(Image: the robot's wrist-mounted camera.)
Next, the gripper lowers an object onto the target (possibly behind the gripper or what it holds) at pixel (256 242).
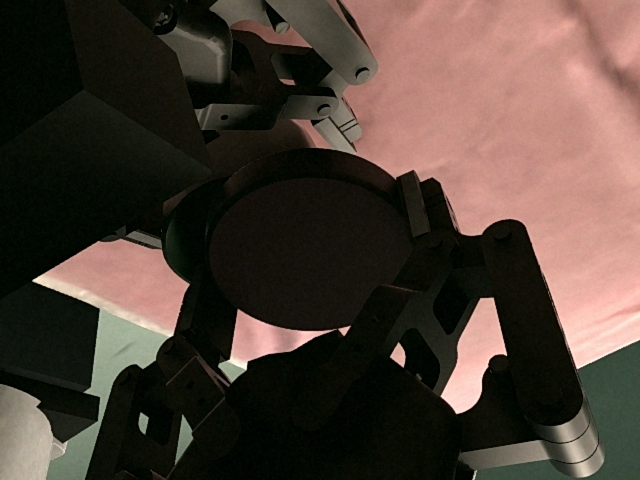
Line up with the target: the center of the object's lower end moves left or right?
left
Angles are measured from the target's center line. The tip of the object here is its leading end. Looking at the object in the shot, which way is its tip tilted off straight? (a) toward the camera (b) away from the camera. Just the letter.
b
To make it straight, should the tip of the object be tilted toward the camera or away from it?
The tip should be tilted 9° toward the camera.
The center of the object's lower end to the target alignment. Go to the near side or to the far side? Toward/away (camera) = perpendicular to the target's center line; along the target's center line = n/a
far side
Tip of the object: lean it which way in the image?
Left
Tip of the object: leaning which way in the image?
Right
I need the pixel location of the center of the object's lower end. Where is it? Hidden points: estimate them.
[312, 240]
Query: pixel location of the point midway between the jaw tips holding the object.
[310, 229]
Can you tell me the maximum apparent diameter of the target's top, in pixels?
186 px
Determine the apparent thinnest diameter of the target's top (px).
125 px
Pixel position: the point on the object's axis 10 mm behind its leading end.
[312, 257]
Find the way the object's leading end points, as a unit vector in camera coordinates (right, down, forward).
[-0.01, -0.64, 0.77]
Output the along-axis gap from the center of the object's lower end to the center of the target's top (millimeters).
10.9 mm
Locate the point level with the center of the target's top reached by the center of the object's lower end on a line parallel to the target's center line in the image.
[307, 221]
